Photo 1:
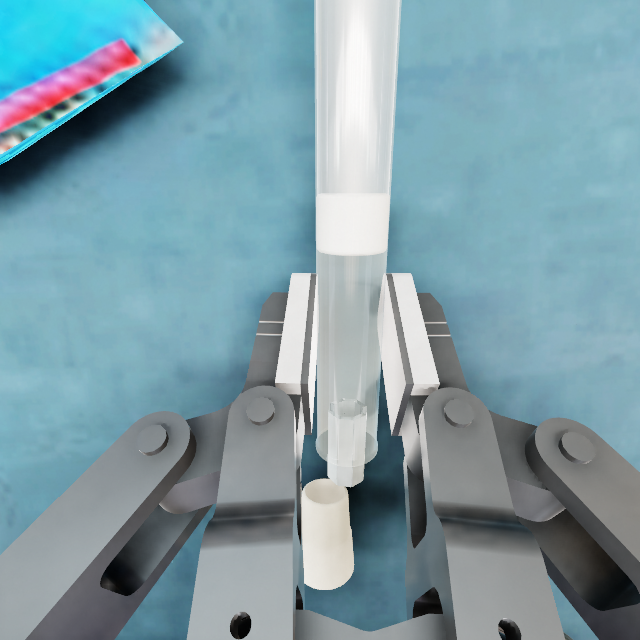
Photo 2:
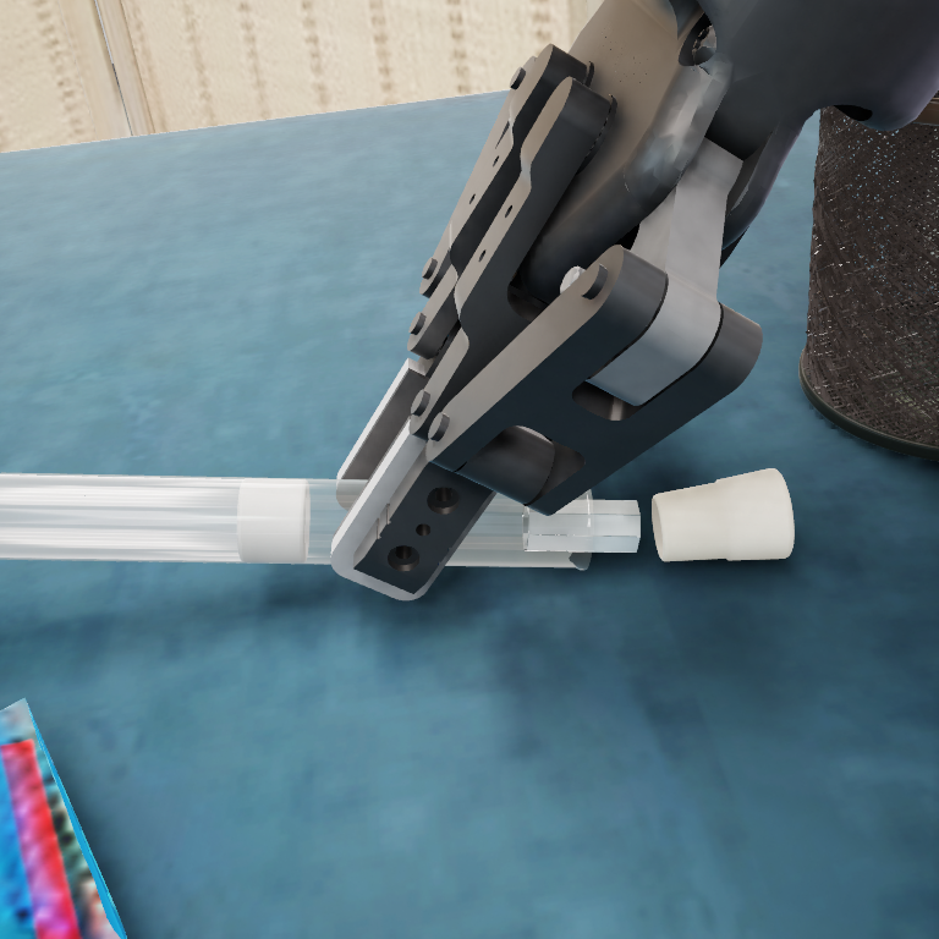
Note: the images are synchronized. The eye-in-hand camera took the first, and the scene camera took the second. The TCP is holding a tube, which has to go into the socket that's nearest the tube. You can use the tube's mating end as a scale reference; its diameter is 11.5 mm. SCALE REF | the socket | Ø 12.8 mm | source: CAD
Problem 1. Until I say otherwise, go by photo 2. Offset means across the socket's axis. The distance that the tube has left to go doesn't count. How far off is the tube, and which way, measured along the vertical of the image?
1.0 mm toward the top
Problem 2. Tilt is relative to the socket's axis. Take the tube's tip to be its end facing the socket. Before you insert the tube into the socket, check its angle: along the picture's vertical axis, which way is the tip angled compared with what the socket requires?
Down
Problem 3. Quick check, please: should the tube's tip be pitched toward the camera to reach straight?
Yes
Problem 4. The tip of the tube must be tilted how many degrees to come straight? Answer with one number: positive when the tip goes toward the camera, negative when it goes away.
+6°
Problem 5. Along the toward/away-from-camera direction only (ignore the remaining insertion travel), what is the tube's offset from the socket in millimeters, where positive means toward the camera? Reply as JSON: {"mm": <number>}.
{"mm": -7.7}
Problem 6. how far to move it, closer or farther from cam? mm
closer, 7.7 mm
